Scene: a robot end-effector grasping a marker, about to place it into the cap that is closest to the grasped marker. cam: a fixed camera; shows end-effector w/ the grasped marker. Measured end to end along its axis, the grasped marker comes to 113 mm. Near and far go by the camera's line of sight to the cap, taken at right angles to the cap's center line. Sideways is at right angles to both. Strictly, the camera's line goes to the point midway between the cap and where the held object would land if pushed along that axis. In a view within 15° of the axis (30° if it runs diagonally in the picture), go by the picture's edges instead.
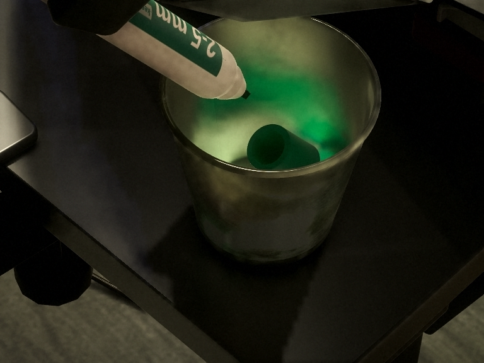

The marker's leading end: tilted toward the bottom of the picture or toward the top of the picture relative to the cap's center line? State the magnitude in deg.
Up, 2°
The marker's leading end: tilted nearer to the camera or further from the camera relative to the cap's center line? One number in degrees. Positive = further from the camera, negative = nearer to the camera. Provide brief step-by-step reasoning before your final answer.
If it were straight, the marker would be seen about 37° from end-on
It's seen about 34° from end-on
Its tail end leans 37 - 34 = 3° nearer to the camera, so its leading end points further from the camera
Final answer: 3
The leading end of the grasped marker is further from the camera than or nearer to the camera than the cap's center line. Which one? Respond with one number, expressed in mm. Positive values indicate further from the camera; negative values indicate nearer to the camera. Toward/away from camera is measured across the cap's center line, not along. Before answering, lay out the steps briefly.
Leading end at (245, 93), cap at (268, 146)
Gap along the axis ≈ 29.0 mm
Pushed straight in, it lands at (287, 124)
Its miss has a component of 2.4 px nearer to the camera
Scale that way ≈ 2.47 px/mm
Offset = 2.4 / 2.47 = 1.0 mm
Final answer: -1.0
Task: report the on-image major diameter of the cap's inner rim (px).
37 px
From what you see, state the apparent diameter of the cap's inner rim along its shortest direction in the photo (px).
30 px
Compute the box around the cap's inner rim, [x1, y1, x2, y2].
[251, 129, 284, 164]
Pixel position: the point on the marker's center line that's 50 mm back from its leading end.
(163, 41)
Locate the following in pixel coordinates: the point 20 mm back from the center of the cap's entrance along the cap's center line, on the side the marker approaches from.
(238, 126)
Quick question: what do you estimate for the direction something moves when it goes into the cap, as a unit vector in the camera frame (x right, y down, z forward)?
[0.48, 0.32, 0.82]
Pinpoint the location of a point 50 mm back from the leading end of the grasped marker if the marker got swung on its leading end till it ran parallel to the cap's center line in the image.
(163, 31)
